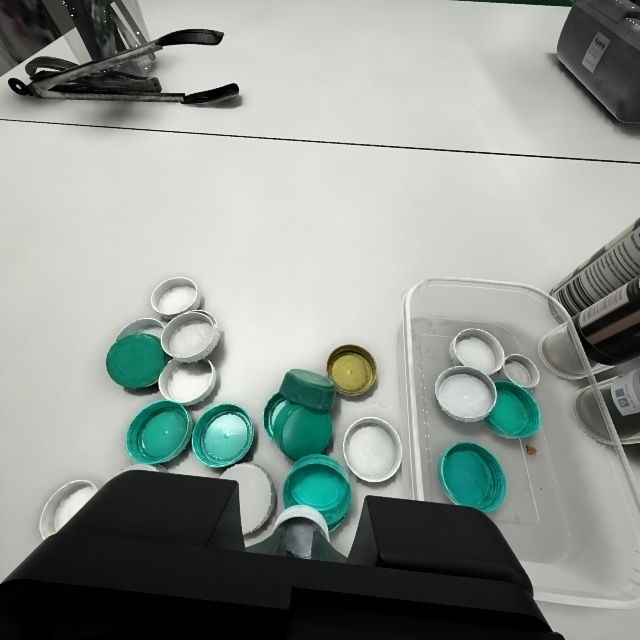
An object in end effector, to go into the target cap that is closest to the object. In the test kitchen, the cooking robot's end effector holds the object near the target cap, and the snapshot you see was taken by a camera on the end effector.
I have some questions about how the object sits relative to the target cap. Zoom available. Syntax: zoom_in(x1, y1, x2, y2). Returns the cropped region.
zoom_in(250, 390, 430, 570)
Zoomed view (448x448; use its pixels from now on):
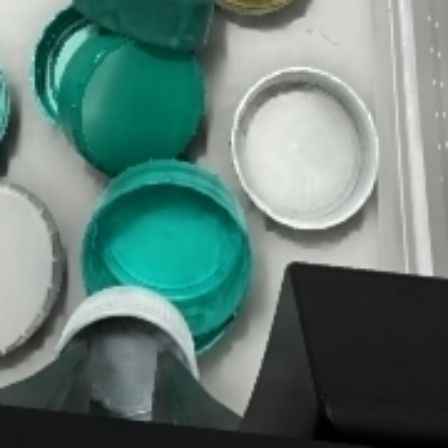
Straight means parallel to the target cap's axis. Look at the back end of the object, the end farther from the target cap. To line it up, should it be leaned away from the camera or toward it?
Away
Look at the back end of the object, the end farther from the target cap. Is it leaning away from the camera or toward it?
Toward it
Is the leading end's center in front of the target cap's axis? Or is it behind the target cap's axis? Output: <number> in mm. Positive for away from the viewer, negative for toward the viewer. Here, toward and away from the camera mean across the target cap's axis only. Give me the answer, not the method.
-2.7
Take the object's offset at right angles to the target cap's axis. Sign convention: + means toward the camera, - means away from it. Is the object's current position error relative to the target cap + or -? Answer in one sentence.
The error is +.
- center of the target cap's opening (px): [165, 262]
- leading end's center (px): [128, 348]
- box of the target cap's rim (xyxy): [84, 185, 247, 338]
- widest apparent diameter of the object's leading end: 135 px
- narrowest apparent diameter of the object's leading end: 130 px
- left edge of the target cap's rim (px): [83, 250]
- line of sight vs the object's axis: 36 deg
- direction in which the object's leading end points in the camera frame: [0.04, 0.02, 1.00]
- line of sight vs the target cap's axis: 39 deg
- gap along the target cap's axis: 27.3 mm
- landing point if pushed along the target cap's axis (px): [142, 249]
